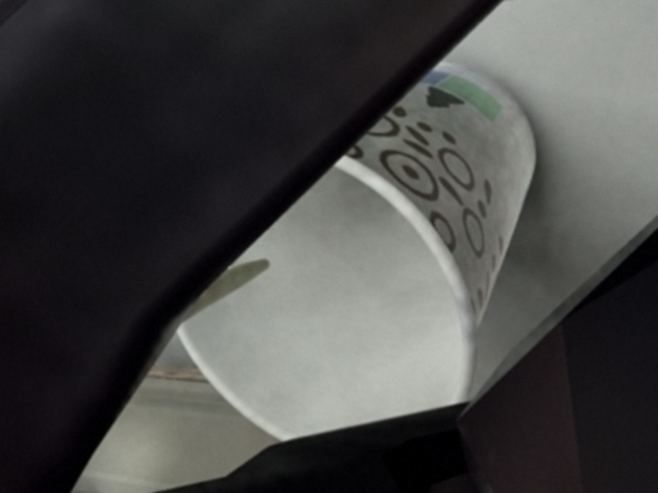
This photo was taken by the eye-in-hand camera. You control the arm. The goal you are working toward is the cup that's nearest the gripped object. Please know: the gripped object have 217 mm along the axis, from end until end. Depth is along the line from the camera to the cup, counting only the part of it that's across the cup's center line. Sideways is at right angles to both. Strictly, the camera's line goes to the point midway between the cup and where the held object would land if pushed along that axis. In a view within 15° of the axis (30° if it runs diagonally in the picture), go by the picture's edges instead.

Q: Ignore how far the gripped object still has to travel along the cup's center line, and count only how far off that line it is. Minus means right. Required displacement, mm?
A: -13 mm
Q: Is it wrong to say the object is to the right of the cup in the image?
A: Yes
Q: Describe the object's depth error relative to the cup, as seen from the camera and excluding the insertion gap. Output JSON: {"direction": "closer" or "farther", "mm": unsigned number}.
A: {"direction": "closer", "mm": 6}
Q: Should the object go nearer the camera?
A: No
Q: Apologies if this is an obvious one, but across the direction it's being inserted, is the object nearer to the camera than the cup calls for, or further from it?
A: nearer
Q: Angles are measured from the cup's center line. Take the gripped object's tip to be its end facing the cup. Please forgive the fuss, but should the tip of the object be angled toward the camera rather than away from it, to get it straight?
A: Yes
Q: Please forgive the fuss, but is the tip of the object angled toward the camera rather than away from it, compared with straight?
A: No
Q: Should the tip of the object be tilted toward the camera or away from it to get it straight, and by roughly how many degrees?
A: Toward the camera, 24°
